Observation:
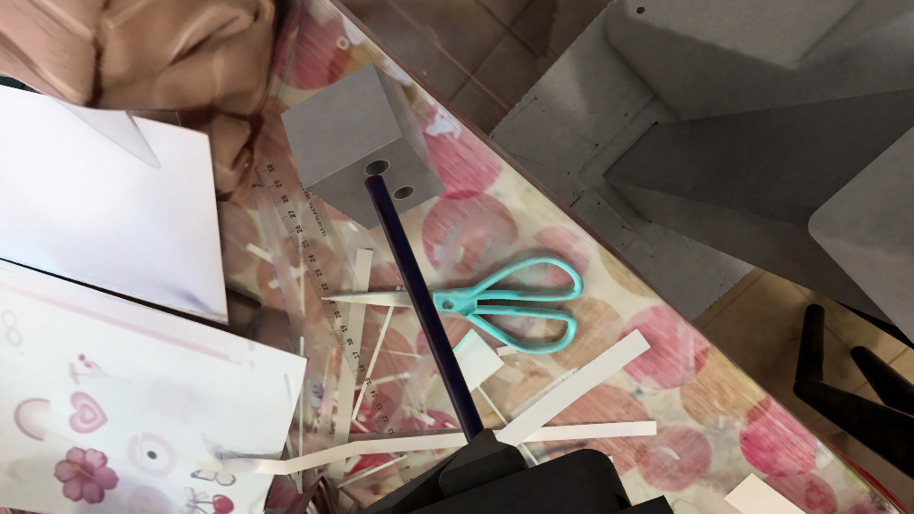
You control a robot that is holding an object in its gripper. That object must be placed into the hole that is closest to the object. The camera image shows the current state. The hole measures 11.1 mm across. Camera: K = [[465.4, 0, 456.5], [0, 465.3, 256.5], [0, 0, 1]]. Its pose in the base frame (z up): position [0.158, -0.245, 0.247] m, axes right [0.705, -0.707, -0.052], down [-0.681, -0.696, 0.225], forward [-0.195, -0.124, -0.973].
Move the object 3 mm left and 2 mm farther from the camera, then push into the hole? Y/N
No. That move goes the wrong way. Tilt the object's rear end 9° closer to the camera, pivoting on its leading end. Move the object 3 mm right and 2 mm farther from the camera. Then push it straight in.
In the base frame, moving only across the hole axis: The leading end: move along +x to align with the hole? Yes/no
Yes
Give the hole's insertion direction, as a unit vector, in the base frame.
[0.27, 0.82, -0.50]
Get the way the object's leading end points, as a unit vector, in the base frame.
[0.31, 0.88, -0.36]
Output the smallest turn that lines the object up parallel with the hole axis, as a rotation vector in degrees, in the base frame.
[-8, 3, 1]
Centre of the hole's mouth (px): [377, 167]
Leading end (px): [373, 179]
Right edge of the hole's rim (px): [389, 163]
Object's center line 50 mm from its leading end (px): [415, 283]
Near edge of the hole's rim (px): [374, 161]
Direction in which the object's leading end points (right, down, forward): [-0.38, -0.90, 0.18]
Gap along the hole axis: 6 mm
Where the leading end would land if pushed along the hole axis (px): [369, 168]
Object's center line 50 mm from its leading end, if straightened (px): [410, 280]
